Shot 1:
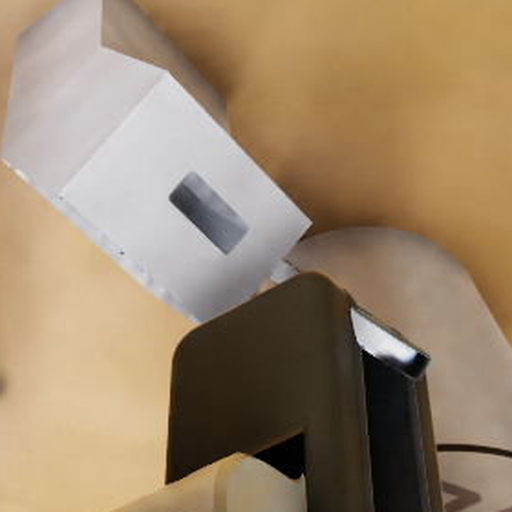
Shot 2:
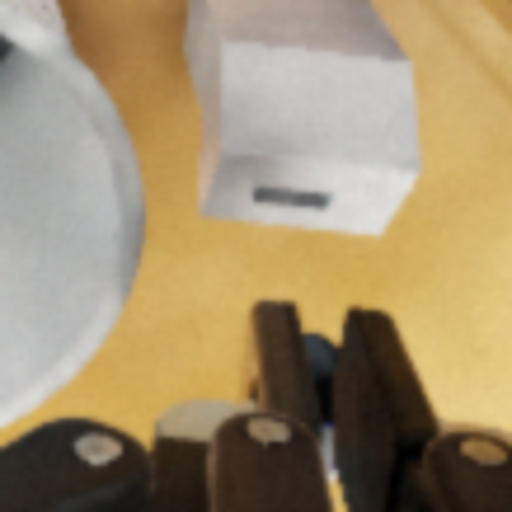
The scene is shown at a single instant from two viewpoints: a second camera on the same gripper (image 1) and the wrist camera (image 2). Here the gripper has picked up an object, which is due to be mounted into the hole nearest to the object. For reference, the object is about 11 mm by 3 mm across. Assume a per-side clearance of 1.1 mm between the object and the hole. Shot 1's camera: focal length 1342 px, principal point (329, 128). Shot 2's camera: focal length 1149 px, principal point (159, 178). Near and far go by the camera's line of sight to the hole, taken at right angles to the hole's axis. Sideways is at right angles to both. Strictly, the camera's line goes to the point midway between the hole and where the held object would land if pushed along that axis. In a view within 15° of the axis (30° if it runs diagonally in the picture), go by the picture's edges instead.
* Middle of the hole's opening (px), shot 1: (209, 213)
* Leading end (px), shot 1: (290, 275)
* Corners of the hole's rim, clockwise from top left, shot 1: (192, 168), (251, 227), (226, 256), (166, 198)
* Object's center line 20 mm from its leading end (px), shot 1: (388, 345)
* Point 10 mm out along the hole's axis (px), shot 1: (245, 232)
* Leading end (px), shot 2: (308, 335)
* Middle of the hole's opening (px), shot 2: (292, 198)
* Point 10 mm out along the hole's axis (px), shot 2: (293, 250)
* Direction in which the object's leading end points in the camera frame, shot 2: [0.11, -0.81, 0.58]
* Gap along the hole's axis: 26 mm
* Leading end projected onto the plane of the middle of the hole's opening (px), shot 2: (304, 192)
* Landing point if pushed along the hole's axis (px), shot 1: (191, 219)
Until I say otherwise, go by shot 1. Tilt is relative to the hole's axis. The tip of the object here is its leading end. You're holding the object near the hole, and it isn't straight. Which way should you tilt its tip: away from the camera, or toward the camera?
away
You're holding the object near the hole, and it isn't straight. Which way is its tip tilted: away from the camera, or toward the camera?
toward
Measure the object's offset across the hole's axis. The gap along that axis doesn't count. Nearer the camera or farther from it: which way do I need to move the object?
Farther from it.
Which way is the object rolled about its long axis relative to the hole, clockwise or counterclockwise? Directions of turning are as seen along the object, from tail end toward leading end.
Counterclockwise
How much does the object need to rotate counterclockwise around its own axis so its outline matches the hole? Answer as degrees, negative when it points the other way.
-11
